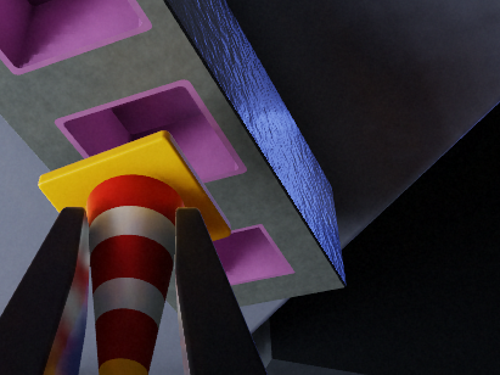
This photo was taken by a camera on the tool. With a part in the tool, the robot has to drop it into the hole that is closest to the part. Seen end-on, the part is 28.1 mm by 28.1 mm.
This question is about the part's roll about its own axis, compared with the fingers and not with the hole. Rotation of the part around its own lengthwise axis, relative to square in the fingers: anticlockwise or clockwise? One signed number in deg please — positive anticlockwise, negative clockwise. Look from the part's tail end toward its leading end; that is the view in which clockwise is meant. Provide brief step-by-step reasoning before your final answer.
Across its leading end, its midline runs from (74, 221) to (201, 178)
Square in the fingers, that would run from (65, 200) to (208, 201)
So it's rolled about 25° anticlockwise
Final answer: 25
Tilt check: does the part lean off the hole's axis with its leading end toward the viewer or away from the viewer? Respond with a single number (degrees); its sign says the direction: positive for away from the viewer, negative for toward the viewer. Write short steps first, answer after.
If it were straight, the part would be seen about 54° from end-on
It's seen about 46° from end-on
Its tail end leans 54 - 46 = 8° toward the viewer, so its leading end points away from the viewer
Final answer: 8
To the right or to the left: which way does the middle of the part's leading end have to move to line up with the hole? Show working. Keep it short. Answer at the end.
Leading end at (136, 200), hole at (152, 146)
Gap along the axis ≈ 20.2 mm
Pushed straight in, it lands at (142, 122)
Its miss has a component of 11.4 px to the left
Scale that way ≈ 4.62 px/mm
Offset = 11.4 / 4.62 = 2.5 mm
Final answer: right
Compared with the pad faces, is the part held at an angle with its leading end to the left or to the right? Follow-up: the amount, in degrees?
0°
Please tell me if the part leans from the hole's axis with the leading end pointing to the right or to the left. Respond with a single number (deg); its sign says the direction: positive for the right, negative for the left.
0
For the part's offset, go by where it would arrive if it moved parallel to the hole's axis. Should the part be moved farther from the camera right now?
Yes
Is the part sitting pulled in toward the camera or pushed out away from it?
Pulled in toward the camera, 7.5 mm.
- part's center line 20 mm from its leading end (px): (129, 285)
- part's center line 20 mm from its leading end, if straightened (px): (128, 294)
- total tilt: 8°
